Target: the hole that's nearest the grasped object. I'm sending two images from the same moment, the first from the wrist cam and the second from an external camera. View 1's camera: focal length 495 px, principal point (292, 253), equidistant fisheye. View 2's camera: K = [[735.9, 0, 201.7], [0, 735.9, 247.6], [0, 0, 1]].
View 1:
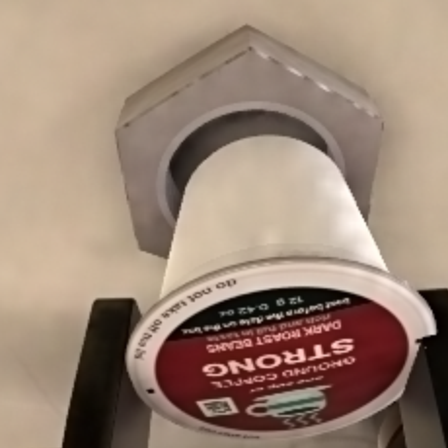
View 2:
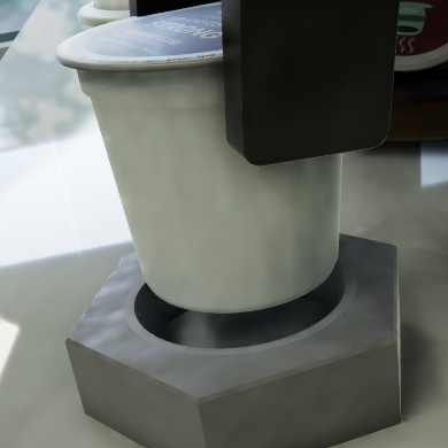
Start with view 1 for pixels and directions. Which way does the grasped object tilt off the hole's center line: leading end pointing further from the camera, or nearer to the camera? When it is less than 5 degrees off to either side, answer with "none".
none
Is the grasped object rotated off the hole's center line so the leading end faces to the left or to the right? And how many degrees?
right, 1 degree
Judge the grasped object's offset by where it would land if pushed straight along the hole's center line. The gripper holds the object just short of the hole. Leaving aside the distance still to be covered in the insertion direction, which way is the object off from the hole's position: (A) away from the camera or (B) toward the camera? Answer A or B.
A
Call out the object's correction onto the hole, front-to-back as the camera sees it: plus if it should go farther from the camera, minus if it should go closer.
-2.0 mm
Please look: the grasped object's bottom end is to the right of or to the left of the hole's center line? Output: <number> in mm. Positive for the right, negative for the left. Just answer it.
2.5
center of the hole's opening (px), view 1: (251, 188)
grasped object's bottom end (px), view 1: (264, 203)
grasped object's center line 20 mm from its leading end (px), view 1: (272, 266)
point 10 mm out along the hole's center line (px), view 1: (255, 216)
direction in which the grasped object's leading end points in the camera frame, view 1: [-0.11, -0.68, 0.72]
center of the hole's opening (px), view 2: (238, 289)
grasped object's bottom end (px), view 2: (240, 265)
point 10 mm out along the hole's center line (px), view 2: (231, 241)
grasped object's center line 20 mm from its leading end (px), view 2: (227, 166)
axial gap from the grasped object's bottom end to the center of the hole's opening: 3.3 mm
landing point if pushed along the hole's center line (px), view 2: (242, 280)
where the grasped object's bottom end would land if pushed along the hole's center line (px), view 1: (263, 194)
